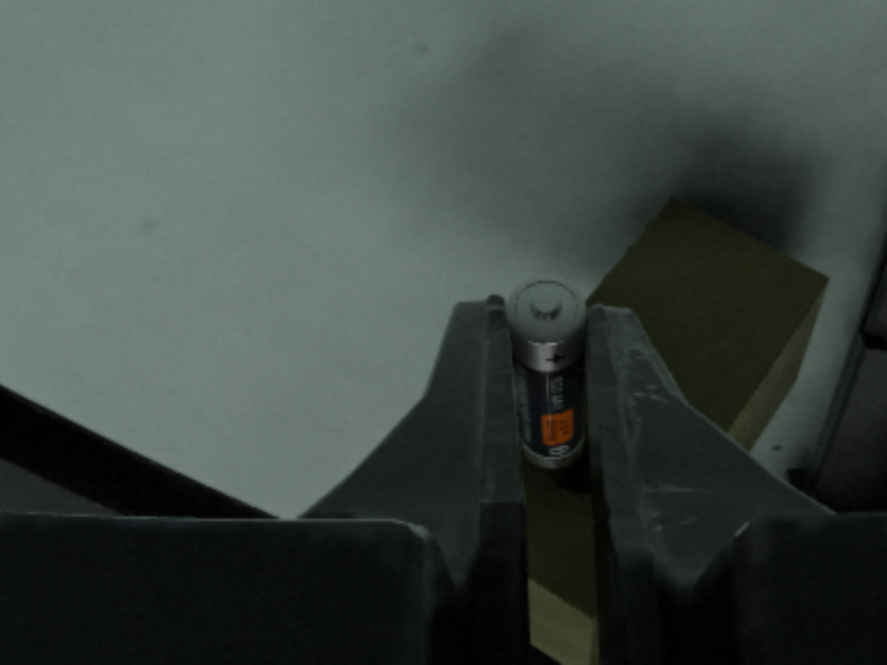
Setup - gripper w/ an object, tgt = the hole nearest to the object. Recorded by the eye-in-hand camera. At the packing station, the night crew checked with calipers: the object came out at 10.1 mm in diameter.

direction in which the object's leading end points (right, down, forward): [0.03, 0.61, 0.79]
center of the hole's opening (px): (583, 458)
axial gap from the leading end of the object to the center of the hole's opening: 6.9 mm
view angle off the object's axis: 23.2°
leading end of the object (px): (552, 441)
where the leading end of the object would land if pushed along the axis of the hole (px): (552, 460)
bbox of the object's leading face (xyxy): [520, 412, 584, 470]
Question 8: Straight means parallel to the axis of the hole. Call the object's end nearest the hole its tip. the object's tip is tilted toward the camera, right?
no
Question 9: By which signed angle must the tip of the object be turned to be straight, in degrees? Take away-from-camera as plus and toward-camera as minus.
-4.2°
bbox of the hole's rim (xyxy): [544, 425, 621, 493]
